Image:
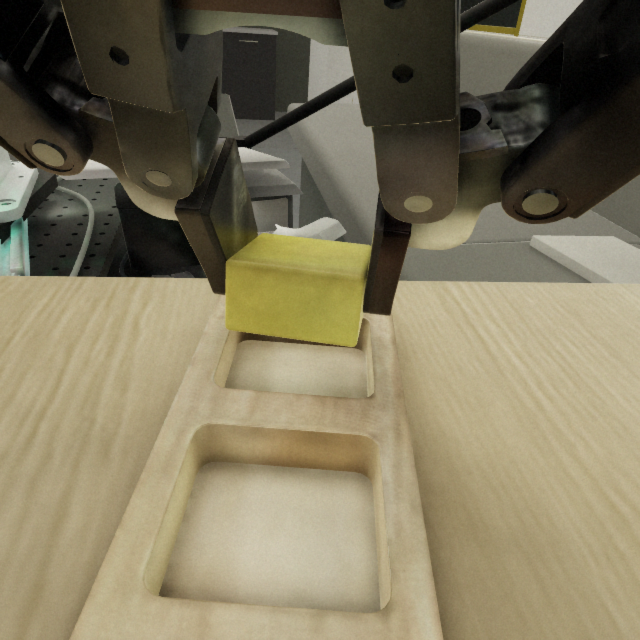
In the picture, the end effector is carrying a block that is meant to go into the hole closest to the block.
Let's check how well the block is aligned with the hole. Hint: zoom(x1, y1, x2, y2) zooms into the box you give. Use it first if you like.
zoom(130, 200, 420, 490)
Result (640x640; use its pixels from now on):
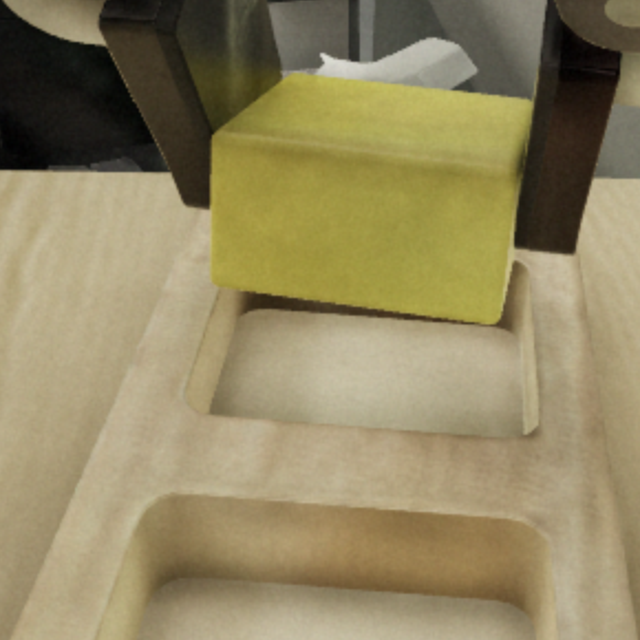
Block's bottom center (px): (378, 257)
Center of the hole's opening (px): (371, 325)
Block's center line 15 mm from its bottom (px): (387, 133)
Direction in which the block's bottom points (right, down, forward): [-0.08, 0.92, 0.38]
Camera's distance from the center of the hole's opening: 13.8 cm
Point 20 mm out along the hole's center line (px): (378, 178)
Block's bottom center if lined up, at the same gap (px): (375, 254)
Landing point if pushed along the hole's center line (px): (374, 327)
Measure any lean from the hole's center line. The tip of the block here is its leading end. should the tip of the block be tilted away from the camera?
yes
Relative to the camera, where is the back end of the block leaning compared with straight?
Away from the camera
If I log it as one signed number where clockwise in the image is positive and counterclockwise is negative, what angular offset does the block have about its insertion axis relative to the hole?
7°
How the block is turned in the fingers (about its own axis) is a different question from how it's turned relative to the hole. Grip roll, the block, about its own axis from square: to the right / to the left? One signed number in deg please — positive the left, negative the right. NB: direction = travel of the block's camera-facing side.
+1
